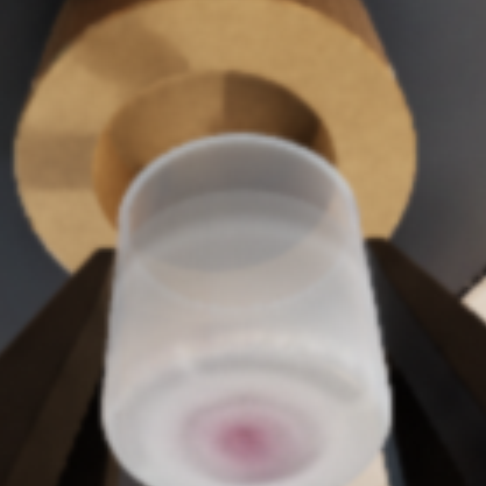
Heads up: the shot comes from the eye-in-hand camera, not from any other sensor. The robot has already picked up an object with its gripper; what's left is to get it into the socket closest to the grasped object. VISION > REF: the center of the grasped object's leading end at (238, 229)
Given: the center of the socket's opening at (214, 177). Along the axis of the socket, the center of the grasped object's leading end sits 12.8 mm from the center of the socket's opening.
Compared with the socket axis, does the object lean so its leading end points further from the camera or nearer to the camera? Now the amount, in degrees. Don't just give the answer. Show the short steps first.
Leading end at (238, 229)
30 mm back along its center line: (246, 403)
If it were straight, that would be at (248, 393)
The difference has a component of 10.2 px further from the camera
At about 5.88 px/mm, that's 10.2 / 5.88 = 1.7 mm
Its tail end leans asin(1.7 / 30) = 3° that way, so its leading end points nearer to the camera
So: nearer, 3°

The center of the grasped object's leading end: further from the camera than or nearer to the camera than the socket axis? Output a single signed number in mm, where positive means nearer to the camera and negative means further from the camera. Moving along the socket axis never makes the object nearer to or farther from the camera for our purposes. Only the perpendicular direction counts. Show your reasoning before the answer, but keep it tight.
Leading end at (238, 229), socket at (214, 177)
Gap along the axis ≈ 12.8 mm
Pushed straight in, it lands at (235, 179)
Its miss has a component of 2.3 px further from the camera
Scale that way ≈ 5.08 px/mm
Offset = 2.3 / 5.08 = 0.5 mm
So: -0.5
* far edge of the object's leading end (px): (241, 313)
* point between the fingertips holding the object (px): (241, 276)
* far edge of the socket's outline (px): (219, 271)
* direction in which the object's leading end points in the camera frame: [0.01, -0.55, 0.84]
